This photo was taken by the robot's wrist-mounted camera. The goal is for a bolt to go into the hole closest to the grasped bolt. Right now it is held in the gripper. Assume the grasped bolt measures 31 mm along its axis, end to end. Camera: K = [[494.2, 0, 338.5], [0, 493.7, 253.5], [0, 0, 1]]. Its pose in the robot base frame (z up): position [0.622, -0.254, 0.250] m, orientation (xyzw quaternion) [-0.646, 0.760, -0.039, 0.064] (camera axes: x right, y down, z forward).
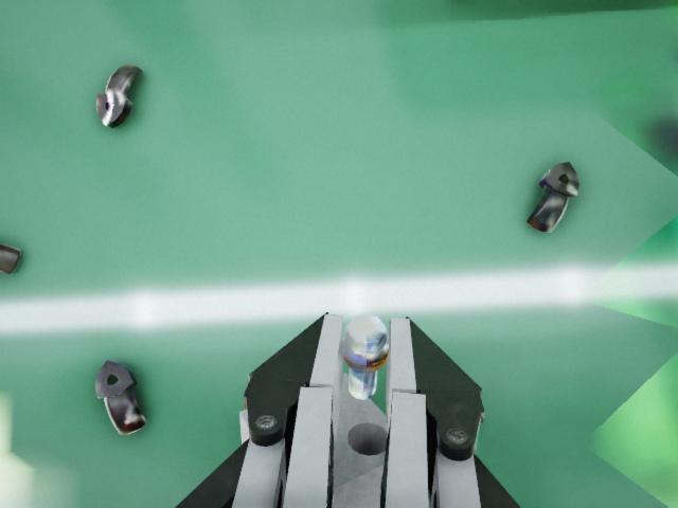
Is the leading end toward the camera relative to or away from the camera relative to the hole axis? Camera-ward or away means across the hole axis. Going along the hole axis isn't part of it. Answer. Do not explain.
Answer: away
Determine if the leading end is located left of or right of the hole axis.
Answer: left
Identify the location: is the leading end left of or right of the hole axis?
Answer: left
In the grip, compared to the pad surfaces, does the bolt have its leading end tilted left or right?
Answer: left
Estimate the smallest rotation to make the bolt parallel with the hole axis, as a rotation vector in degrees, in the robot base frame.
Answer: [3, 13, 0]
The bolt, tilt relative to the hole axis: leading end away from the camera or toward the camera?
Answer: away
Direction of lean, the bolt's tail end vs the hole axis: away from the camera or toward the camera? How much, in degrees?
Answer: 13° toward
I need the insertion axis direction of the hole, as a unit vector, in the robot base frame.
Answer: [-0.81, 0.19, -0.55]
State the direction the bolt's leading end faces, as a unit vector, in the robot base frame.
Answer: [-0.67, 0.16, -0.72]
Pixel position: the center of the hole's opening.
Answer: (368, 438)
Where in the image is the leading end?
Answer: (362, 389)
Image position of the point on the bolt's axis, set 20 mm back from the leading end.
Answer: (364, 351)
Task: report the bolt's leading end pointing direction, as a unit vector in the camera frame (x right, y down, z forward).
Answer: [-0.01, 0.78, 0.62]
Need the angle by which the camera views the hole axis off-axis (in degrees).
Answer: 44
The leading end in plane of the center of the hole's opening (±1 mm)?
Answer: no
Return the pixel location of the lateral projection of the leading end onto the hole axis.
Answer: (372, 393)
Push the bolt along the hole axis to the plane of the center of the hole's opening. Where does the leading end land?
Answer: (359, 433)
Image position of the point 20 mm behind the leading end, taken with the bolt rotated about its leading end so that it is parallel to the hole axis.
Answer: (365, 342)
